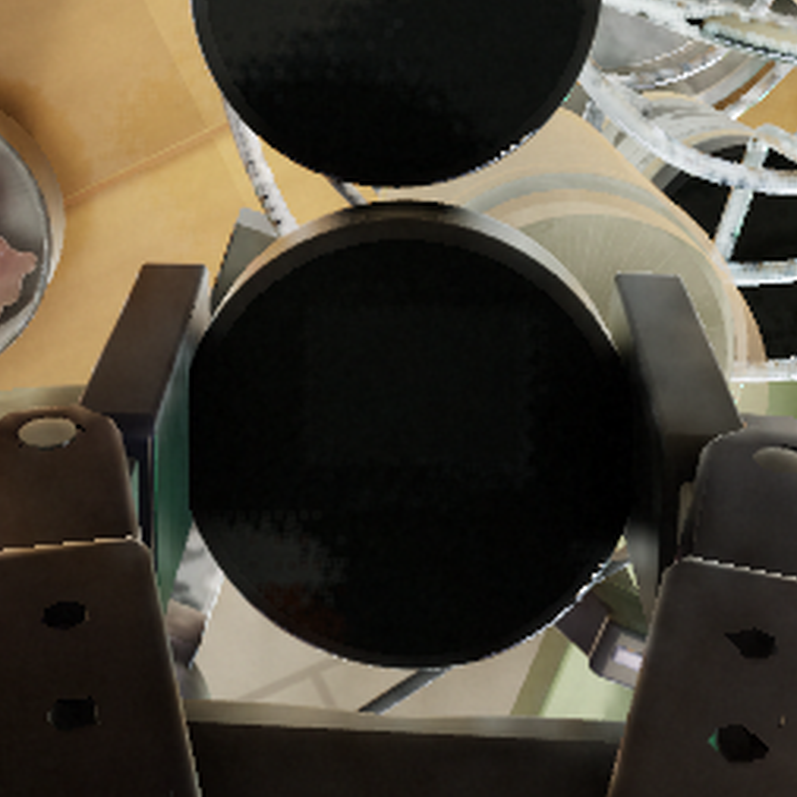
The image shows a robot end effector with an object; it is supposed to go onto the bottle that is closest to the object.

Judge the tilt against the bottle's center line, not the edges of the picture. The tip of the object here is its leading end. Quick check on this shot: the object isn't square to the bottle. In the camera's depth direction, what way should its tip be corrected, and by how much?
Toward the camera, 3.2°
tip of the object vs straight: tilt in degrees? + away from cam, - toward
+3.2°
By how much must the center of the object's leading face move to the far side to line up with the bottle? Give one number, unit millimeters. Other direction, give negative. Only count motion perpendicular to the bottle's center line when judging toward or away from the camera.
+7.5
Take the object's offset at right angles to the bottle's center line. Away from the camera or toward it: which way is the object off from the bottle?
toward
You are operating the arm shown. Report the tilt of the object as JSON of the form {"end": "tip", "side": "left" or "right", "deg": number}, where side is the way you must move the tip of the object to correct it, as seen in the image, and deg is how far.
{"end": "tip", "side": "left", "deg": 2.8}
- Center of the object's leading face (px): (406, 411)
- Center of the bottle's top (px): (570, 355)
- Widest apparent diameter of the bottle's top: 315 px
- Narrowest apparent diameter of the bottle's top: 303 px
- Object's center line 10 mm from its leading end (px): (405, 441)
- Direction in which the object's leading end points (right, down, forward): [0.10, -0.07, 0.99]
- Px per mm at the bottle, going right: 8.4
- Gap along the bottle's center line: 23.3 mm
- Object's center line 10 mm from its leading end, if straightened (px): (411, 445)
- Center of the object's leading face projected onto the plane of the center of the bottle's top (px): (397, 347)
